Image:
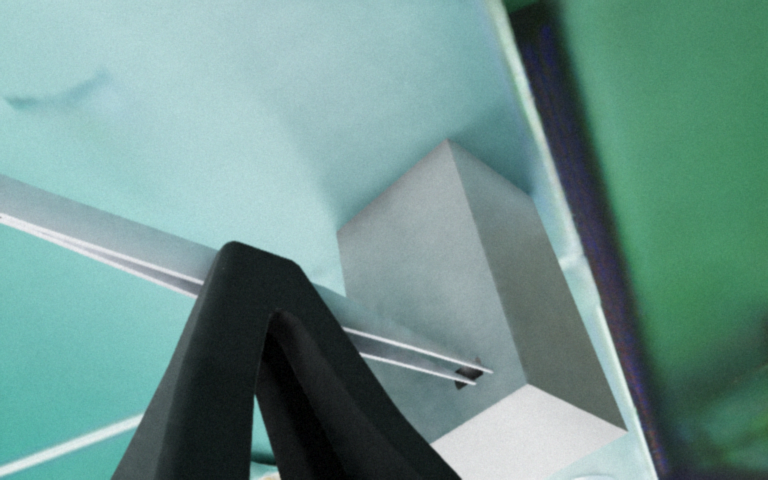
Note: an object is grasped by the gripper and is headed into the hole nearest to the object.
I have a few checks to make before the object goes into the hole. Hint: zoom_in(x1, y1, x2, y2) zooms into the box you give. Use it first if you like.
zoom_in(310, 230, 560, 480)
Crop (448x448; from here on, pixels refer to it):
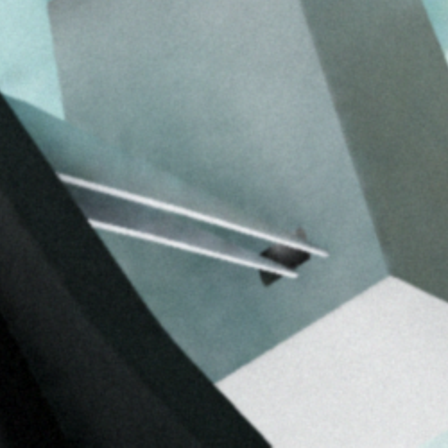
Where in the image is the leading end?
(311, 264)
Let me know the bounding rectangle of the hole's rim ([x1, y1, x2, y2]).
[255, 225, 312, 288]
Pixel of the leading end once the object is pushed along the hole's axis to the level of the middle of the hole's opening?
(326, 271)
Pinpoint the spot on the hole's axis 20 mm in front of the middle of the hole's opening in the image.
(172, 205)
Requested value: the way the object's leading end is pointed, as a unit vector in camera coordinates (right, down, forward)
[0.74, 0.35, 0.57]
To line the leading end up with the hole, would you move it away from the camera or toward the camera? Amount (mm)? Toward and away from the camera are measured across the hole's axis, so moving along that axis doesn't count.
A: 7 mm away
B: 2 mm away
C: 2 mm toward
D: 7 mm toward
A
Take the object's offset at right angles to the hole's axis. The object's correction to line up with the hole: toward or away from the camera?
Away
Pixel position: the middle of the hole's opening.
(283, 257)
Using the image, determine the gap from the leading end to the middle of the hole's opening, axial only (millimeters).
3
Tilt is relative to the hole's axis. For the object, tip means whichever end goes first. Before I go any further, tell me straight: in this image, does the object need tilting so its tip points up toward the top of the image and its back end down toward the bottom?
No
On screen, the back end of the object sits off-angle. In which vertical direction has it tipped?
Down
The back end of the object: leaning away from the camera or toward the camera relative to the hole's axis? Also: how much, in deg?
2° away
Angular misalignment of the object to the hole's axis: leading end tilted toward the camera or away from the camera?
toward
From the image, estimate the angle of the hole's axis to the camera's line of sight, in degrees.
44
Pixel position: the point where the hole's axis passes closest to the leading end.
(268, 250)
